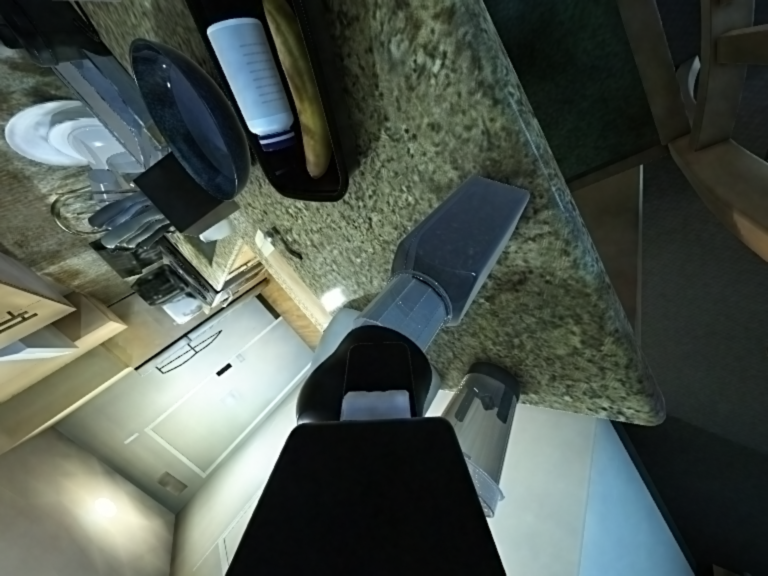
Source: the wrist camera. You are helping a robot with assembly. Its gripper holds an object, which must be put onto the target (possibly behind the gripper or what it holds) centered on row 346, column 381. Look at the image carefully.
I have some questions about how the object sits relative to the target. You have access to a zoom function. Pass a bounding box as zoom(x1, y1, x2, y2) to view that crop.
zoom(280, 200, 490, 410)
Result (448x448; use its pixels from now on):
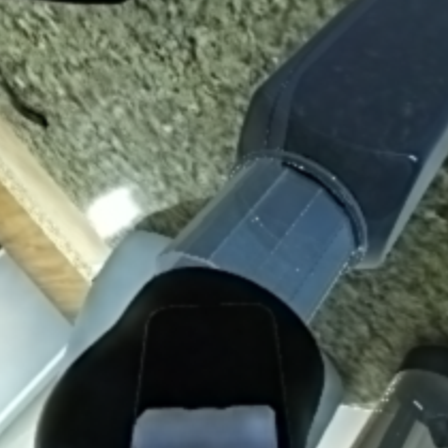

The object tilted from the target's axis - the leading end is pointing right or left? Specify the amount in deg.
Left, 6°

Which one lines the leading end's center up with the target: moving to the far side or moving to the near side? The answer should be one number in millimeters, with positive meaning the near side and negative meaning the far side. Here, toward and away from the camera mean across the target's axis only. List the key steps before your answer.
Leading end at [222, 352], target at [216, 312]
Gap along the axis ≈ 10.6 mm
Pushed straight on, it lands at [248, 318]
Its miss has a component of 15.3 px to the near side
Scale that way ≈ 1.78 px/mm
Offset = 15.3 / 1.78 = 8.6 mm
Final answer: -8.6

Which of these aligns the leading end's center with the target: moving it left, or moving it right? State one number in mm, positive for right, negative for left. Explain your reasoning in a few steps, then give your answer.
Leading end at [222, 352], target at [216, 312]
Gap along the axis ≈ 10.6 mm
Pushed straight on, it lands at [248, 318]
Its miss has a component of 28.2 px right
Scale that way ≈ 4.18 px/mm
Offset = 28.2 / 4.18 = 6.7 mm
Final answer: -6.7

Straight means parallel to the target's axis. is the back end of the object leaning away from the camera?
no

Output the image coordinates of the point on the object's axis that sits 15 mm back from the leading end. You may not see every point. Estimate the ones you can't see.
[194, 404]

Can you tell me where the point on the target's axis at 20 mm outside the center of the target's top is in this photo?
[166, 375]

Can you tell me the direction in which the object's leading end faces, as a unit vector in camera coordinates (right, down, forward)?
[0.37, -0.45, 0.81]
